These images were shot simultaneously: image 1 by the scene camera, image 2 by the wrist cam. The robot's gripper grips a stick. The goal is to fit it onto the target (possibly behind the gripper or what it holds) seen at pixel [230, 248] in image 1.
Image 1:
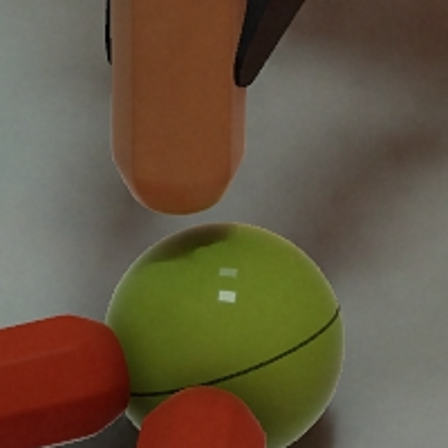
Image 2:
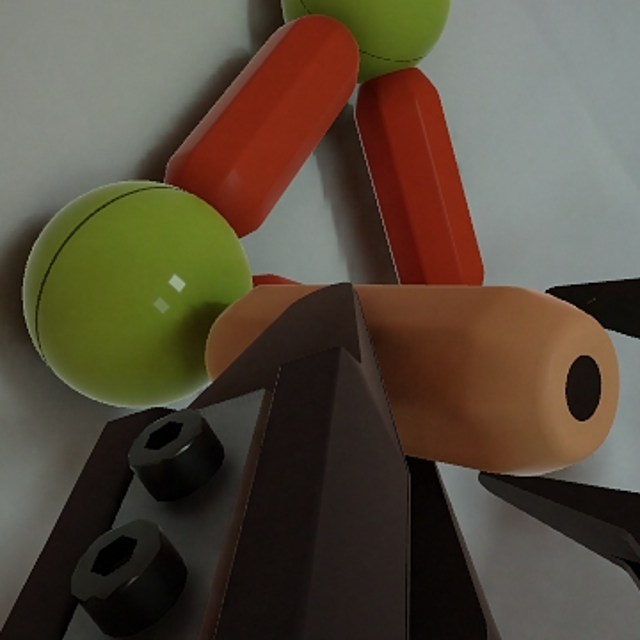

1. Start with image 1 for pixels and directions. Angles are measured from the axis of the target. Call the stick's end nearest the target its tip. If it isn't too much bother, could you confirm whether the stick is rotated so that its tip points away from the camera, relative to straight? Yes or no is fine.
No
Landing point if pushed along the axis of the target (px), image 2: (224, 353)
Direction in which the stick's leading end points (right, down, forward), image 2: [-0.65, 0.00, 0.76]
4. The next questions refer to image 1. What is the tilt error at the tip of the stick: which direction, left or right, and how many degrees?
Right, 2.9°
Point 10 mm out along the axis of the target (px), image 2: (253, 273)
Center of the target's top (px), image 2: (207, 281)
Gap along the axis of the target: 4.0 mm
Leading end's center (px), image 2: (242, 352)
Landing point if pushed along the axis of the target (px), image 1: (177, 215)
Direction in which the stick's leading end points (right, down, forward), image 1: [0.01, 0.82, 0.57]
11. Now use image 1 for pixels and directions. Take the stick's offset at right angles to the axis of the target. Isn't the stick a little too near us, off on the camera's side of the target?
No
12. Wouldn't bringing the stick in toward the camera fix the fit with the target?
Yes
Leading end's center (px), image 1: (178, 193)
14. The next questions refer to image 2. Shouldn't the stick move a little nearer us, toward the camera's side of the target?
Yes
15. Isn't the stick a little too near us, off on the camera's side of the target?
No
